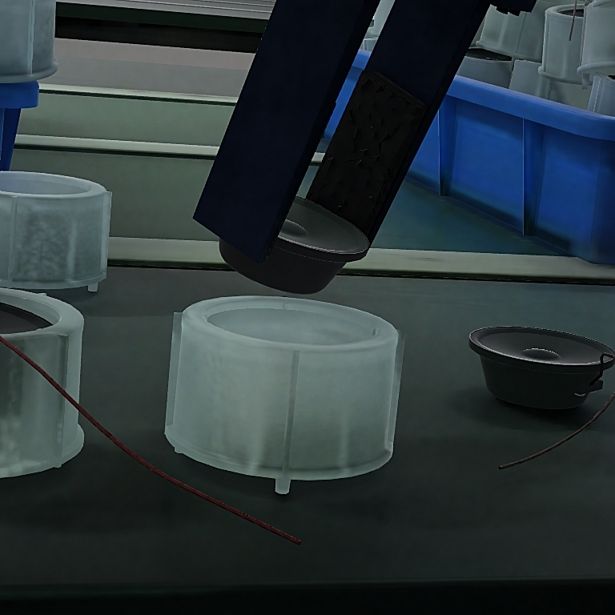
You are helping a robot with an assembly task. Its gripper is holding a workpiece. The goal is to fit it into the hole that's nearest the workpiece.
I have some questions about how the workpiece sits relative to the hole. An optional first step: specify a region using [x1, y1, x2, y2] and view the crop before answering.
[180, 90, 550, 460]
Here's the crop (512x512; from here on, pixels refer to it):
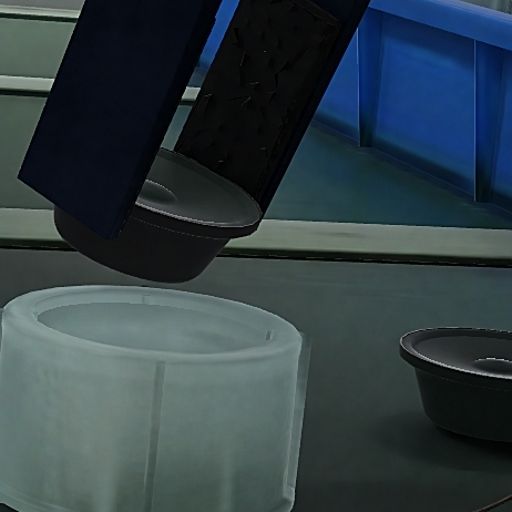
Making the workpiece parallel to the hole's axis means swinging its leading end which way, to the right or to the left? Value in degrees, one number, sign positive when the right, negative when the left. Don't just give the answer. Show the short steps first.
Leading end at (124, 254)
10 mm back along its center line: (139, 214)
If it were straight, that would be at (128, 210)
The difference has a component of 11.3 px to the right
At about 4.49 px/mm, that's 11.3 / 4.49 = 2.5 mm
Its rear end leans asin(2.5 / 10) = 14° that way, so its leading end points to the left
Answer: +14
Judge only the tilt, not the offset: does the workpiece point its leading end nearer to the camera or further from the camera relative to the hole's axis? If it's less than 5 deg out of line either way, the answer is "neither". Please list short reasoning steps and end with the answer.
Leading end at (124, 254)
10 mm back along its center line: (139, 214)
If it were straight, that would be at (128, 210)
The difference has a component of 1.0 px nearer to the camera
At about 0.84 px/mm, that's 1.0 / 0.84 = 1.2 mm
Its rear end leans asin(1.2 / 10) = 7° that way, so its leading end points further from the camera
Answer: Further
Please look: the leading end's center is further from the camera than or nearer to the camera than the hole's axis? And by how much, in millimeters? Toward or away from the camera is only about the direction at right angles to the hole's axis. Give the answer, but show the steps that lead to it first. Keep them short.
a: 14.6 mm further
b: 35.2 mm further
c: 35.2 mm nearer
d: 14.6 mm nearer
Leading end at (124, 254), hole at (152, 320)
Gap along the axis ≈ 6.0 mm
Pushed straight in, it lands at (121, 280)
Its miss has a component of 36.6 px further from the camera
Scale that way ≈ 1.04 px/mm
Offset = 36.6 / 1.04 = 35.2 mm
Answer: b
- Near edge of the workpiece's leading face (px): (119, 277)
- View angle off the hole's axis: 76 deg
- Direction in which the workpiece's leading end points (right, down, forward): [-0.34, 0.88, 0.32]
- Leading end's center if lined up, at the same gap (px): (155, 292)
